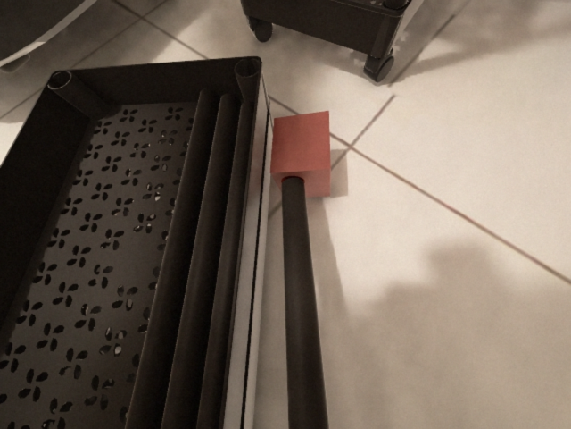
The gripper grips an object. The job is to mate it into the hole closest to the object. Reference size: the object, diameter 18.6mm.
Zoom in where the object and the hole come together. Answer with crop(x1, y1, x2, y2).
crop(210, 140, 330, 260)
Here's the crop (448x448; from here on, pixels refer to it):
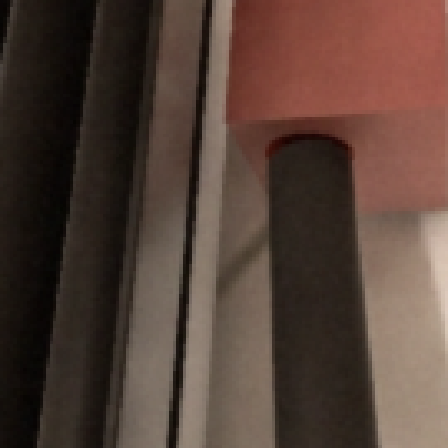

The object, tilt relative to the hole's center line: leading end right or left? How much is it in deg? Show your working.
Leading end at [309, 167]
50 mm back along its center line: [323, 385]
If it were straight, that would be at [301, 398]
The difference has a component of 21.3 px right
At about 5.24 px/mm, that's 21.3 / 5.24 = 4.1 mm
Its rear end leans asin(4.1 / 50) = 5° that way, so its leading end points left
Answer: Left, 5 degrees

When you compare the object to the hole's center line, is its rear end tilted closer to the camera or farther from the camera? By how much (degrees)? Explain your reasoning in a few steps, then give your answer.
If it were straight, the object would be seen about 64° from end-on
It's seen about 52° from end-on
Its rear end leans 64 - 52 = 12° closer to the camera, so its leading end points farther from the camera
Answer: Closer, 12 degrees

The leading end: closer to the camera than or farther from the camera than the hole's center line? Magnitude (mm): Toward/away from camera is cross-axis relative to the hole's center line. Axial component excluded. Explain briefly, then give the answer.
Leading end at [309, 167], hole at [309, 154]
Gap along the axis ≈ 5.3 mm
Pushed straight in, it lands at [310, 145]
Its miss has a component of 9.5 px closer to the camera
Scale that way ≈ 2.11 px/mm
Offset = 9.5 / 2.11 = 4.5 mm
Answer: Closer, 4.5 mm
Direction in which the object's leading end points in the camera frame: [-0.03, -0.87, 0.49]
